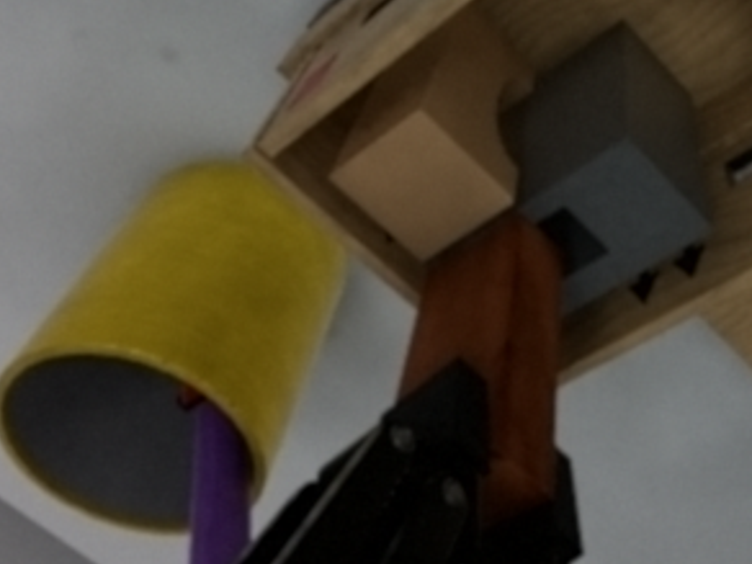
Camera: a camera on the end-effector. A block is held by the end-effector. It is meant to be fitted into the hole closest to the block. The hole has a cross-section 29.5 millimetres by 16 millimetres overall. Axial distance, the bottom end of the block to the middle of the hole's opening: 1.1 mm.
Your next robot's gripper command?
Shift the block 9 mm right and 1 mm toward the camera. Then guide it straight in.
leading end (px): [493, 261]
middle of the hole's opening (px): [536, 260]
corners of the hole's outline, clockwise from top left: [465, 267], [564, 205], [611, 251], [511, 310]
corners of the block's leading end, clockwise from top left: [425, 270], [520, 209], [564, 253], [468, 310]
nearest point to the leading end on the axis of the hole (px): [536, 263]
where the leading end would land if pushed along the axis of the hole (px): [494, 258]
